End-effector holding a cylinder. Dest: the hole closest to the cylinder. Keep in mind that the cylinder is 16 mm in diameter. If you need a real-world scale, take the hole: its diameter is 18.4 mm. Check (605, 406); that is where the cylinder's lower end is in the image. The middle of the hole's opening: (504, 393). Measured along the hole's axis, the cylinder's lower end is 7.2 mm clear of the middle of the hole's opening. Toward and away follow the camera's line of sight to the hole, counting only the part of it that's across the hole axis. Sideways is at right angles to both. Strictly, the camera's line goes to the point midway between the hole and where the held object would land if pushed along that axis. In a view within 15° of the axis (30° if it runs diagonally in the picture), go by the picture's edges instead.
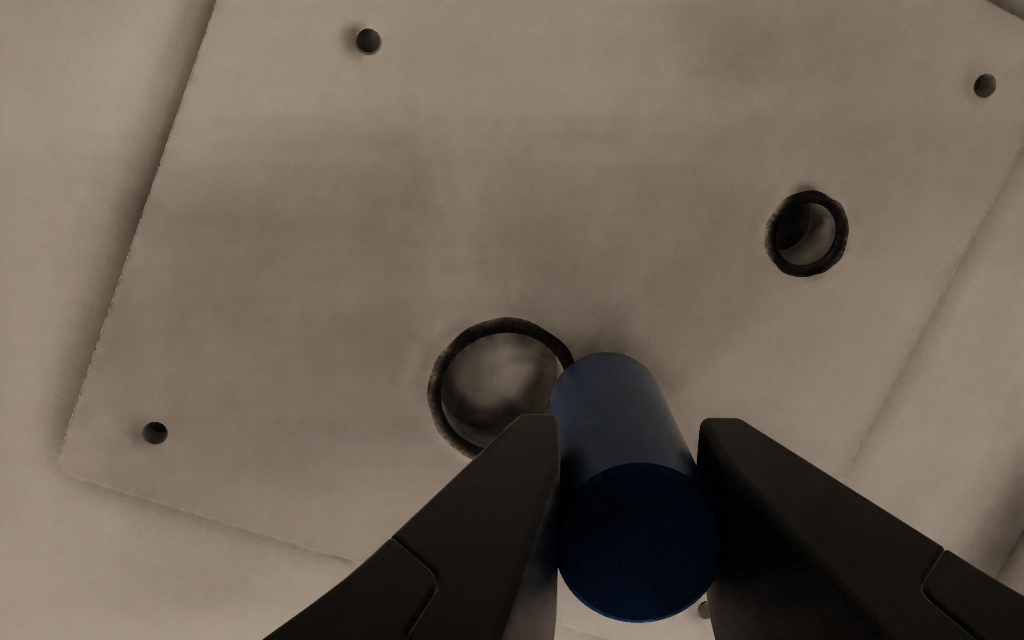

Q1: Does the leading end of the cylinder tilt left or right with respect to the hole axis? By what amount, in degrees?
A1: right, 6 deg
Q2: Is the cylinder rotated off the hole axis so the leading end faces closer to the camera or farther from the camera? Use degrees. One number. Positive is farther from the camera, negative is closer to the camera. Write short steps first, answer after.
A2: If it were straight, the cylinder would be seen about 26° from end-on
It's seen about 16° from end-on
Its tail end leans 26 - 16 = 10° closer to the camera, so its leading end points farther from the camera
Answer: 10
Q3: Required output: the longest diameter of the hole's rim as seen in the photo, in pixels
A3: 127 px
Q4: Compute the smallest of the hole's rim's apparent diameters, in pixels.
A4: 117 px
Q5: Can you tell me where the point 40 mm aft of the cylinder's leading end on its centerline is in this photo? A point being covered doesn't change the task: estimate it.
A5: (630, 509)
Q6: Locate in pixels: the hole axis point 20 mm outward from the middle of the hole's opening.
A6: (525, 450)
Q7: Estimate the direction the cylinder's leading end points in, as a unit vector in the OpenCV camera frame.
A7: [0.03, -0.18, 0.98]
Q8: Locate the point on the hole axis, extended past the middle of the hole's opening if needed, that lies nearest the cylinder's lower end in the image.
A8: (511, 412)
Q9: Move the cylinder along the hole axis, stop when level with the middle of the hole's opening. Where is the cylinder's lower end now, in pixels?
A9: (594, 388)
